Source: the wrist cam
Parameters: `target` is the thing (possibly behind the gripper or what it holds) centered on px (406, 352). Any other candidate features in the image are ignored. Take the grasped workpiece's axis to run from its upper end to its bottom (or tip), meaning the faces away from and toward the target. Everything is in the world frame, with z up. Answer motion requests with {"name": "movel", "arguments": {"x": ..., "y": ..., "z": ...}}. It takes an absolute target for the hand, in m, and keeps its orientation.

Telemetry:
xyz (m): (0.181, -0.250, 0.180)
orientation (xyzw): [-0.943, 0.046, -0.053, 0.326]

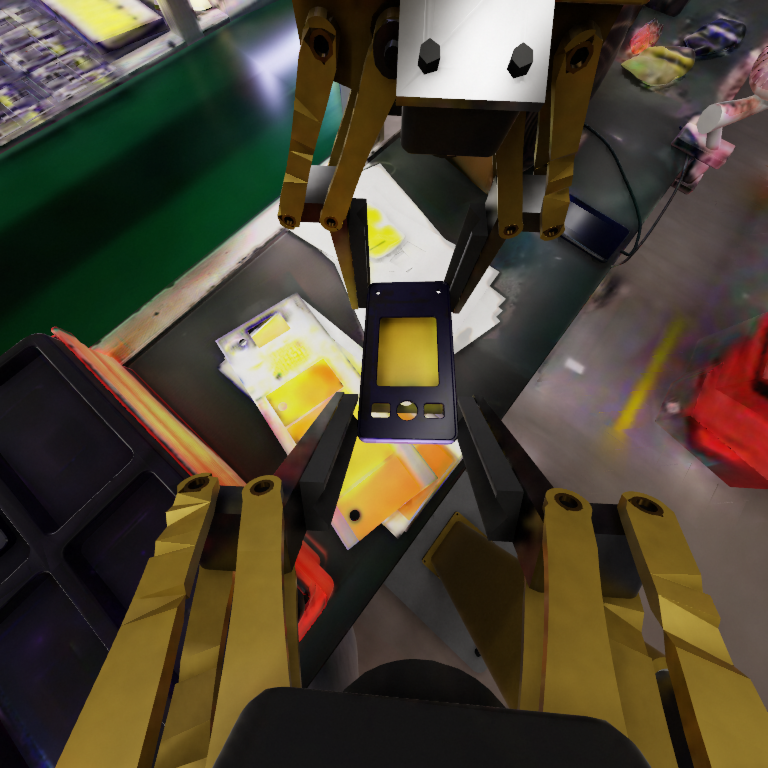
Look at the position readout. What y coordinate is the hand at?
-0.250 m
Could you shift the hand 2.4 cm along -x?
{"name": "movel", "arguments": {"x": 0.157, "y": -0.250, "z": 0.180}}
